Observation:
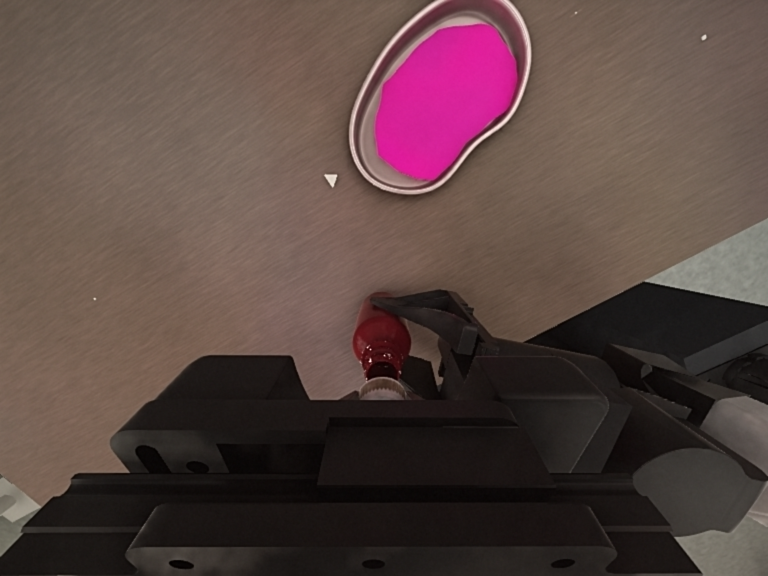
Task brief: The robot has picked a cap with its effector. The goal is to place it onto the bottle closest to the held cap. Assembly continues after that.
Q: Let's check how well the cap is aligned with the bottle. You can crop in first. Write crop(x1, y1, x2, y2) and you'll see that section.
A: crop(320, 350, 420, 450)
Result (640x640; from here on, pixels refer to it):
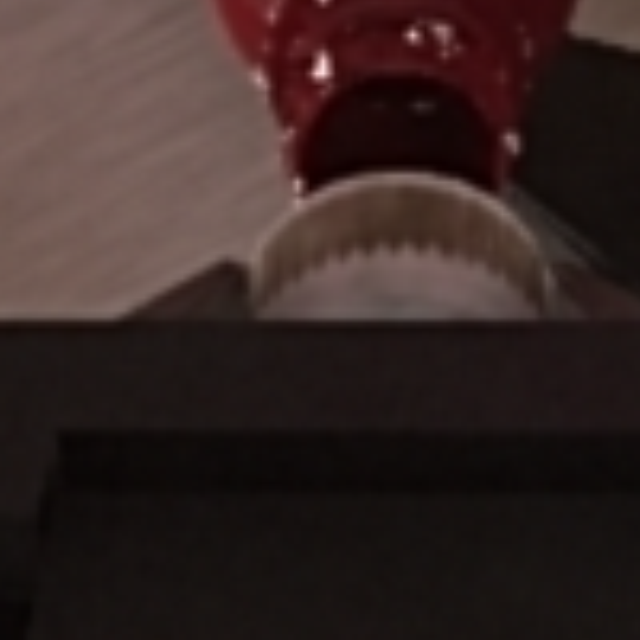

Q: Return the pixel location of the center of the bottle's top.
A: (399, 158)

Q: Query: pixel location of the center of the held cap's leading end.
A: (396, 296)

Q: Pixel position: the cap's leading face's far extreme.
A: (397, 415)

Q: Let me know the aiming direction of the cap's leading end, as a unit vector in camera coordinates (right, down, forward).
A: [-0.02, -0.32, 0.95]

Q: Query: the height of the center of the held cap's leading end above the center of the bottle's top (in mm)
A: 20 mm

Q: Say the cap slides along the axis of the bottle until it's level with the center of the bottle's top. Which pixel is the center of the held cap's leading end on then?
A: (395, 180)

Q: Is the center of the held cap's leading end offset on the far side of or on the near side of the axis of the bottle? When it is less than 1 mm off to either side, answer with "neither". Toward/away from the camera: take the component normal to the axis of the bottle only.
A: far side

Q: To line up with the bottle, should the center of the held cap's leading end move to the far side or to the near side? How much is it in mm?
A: near side, 3 mm

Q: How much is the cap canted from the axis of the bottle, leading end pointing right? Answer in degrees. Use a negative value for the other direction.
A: 0

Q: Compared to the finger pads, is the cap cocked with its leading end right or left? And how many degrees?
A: Hard to tell from this view: probably between 13 degrees left and 45 degrees right. I'd look again from closer, or from another side.
